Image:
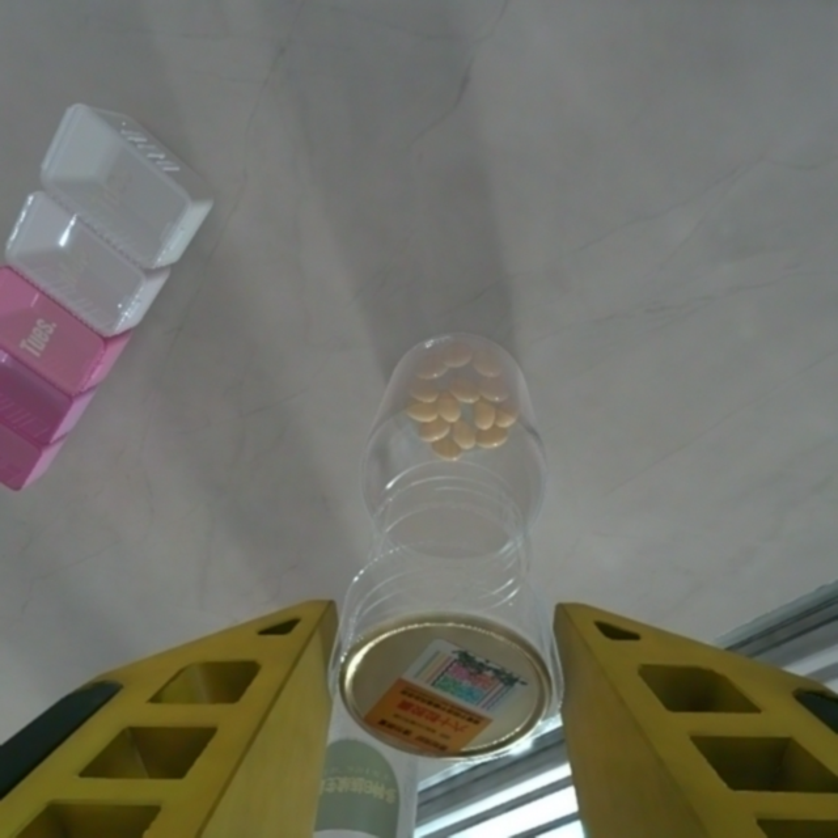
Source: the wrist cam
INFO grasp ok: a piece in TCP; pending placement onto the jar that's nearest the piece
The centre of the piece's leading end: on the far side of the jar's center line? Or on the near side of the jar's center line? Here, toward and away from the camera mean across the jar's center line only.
far side
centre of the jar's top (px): (447, 567)
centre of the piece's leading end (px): (445, 621)
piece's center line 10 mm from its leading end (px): (444, 667)
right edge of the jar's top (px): (529, 573)
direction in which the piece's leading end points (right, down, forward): [0.06, -0.43, 0.90]
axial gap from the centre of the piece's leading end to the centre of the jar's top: 10.9 mm
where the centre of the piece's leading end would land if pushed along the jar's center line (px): (447, 580)
